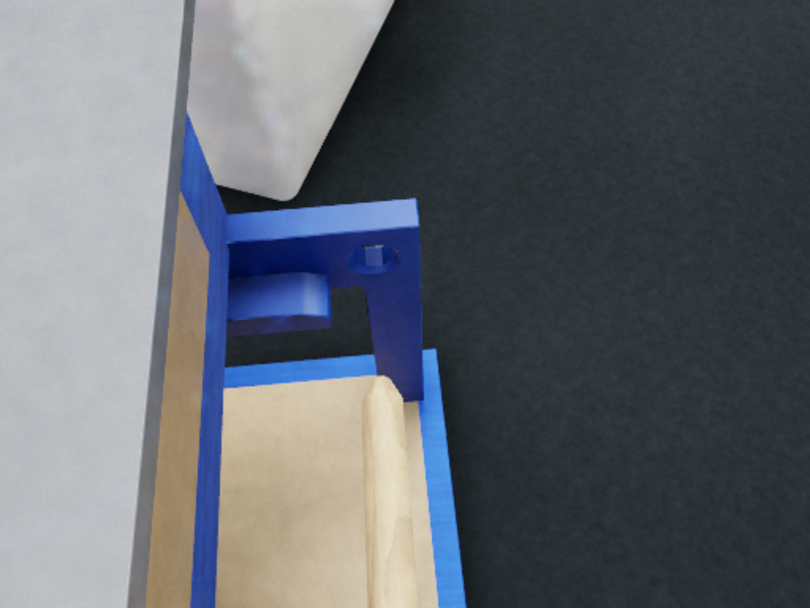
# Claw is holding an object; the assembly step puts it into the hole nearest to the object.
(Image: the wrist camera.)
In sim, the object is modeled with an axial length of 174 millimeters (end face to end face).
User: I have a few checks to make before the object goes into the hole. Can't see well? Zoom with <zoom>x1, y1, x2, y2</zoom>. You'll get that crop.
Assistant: <zoom>220, 160, 620, 560</zoom>
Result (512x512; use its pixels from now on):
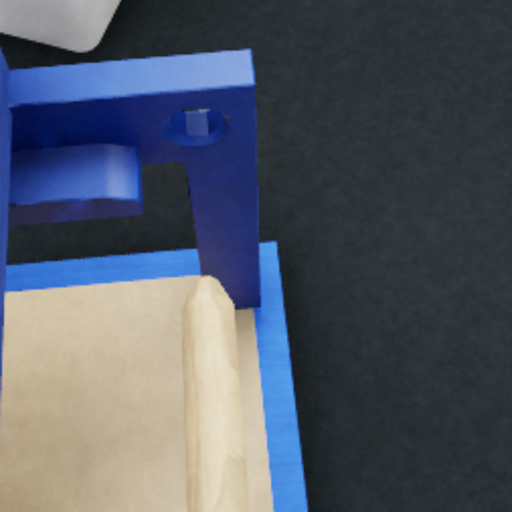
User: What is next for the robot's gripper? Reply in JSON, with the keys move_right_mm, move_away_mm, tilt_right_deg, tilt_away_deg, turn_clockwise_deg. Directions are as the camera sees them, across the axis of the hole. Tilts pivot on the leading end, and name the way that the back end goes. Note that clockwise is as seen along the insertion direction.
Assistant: {"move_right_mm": 0.3, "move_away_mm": 6.2, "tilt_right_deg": 1, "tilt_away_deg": 15, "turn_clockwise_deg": 0}
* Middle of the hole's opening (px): (196, 126)
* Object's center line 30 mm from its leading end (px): (215, 455)
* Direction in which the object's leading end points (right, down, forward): [-0.06, -0.71, 0.70]
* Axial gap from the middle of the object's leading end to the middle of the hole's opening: 0.0332 m
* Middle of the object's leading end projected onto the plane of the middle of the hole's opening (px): (193, 107)
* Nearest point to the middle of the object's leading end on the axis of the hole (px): (209, 297)
